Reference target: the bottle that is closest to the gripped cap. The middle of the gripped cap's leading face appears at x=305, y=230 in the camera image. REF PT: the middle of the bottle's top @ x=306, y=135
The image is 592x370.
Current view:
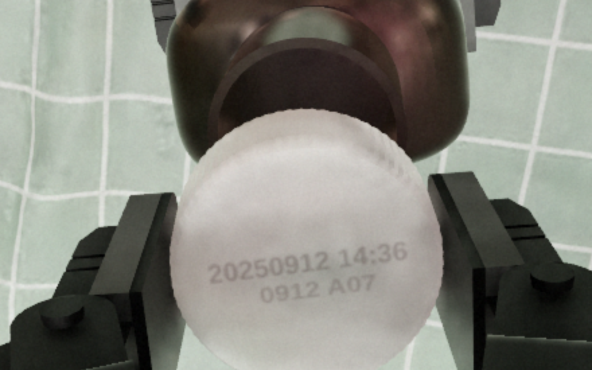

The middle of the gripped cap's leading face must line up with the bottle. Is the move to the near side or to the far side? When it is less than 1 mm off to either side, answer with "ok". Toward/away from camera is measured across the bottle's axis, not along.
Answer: near side
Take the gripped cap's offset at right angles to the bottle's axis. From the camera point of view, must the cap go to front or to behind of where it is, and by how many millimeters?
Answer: To front, 11 mm
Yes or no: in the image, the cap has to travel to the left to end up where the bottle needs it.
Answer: Yes
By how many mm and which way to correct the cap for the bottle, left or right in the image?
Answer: 2 mm left
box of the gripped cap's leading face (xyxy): [176, 107, 432, 343]
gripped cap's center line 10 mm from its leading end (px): x=306, y=256
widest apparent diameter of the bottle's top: 199 px
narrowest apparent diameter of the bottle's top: 186 px
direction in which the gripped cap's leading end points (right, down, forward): [-0.03, -0.32, 0.95]
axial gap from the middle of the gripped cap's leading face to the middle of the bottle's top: 14 mm
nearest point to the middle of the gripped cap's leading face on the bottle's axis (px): x=301, y=165
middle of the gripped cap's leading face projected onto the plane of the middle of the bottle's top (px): x=310, y=196
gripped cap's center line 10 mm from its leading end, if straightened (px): x=300, y=258
